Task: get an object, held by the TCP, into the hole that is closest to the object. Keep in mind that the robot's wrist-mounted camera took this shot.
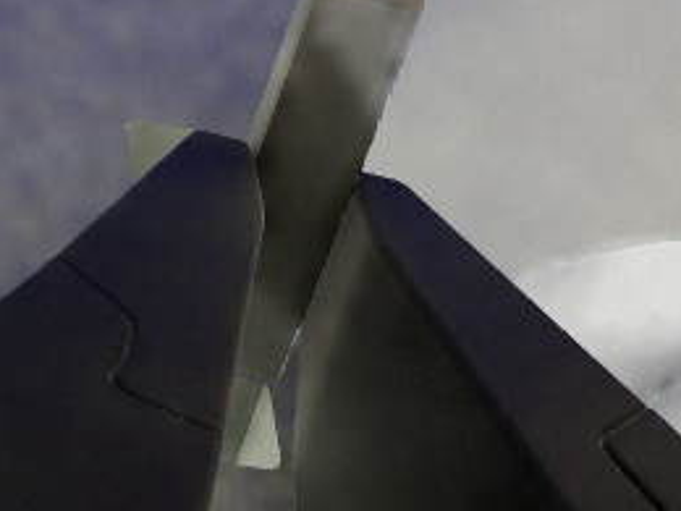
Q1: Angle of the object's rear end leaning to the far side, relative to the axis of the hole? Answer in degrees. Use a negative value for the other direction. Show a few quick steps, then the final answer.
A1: Leading end at (235, 336)
20 mm back along its center line: (316, 119)
If it were straight, that would be at (315, 106)
The difference has a component of 11.5 px to the near side
At about 8.41 px/mm, that's 11.5 / 8.41 = 1.4 mm
Its rear end leans asin(1.4 / 20) = 4° that way, so its leading end points to the far side
Final answer: -4

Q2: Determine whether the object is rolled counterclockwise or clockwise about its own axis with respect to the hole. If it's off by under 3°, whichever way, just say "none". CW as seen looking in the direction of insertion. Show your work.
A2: Across its leading end, its midline runs from (187, 322) to (283, 350)
Matched to the hole, that would run from (186, 329) to (283, 343)
So it's rolled about 11° clockwise
Final answer: clockwise

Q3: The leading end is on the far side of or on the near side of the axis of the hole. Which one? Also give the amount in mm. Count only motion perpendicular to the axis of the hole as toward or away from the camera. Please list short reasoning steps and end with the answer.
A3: Leading end at (235, 336), hole at (215, 416)
Gap along the axis ≈ 3.8 mm
Pushed straight in, it lands at (221, 377)
Its miss has a component of 38.6 px to the far side
Scale that way ≈ 9.58 px/mm
Offset = 38.6 / 9.58 = 4.0 mm
Final answer: 4.0 mm to the far side

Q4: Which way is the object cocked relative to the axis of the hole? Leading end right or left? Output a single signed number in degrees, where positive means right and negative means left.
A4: -1

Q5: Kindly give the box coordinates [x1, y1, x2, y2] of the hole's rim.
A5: [149, 363, 282, 471]

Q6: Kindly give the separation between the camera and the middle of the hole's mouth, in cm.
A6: 17.6 cm

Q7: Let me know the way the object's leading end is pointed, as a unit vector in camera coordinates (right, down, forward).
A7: [-0.26, 0.84, 0.48]

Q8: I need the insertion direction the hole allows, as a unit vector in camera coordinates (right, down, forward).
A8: [-0.26, 0.87, 0.41]

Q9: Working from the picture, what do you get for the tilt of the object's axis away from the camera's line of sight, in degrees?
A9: 48

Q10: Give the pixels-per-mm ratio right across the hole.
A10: 14.7

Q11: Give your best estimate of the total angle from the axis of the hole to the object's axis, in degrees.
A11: 4
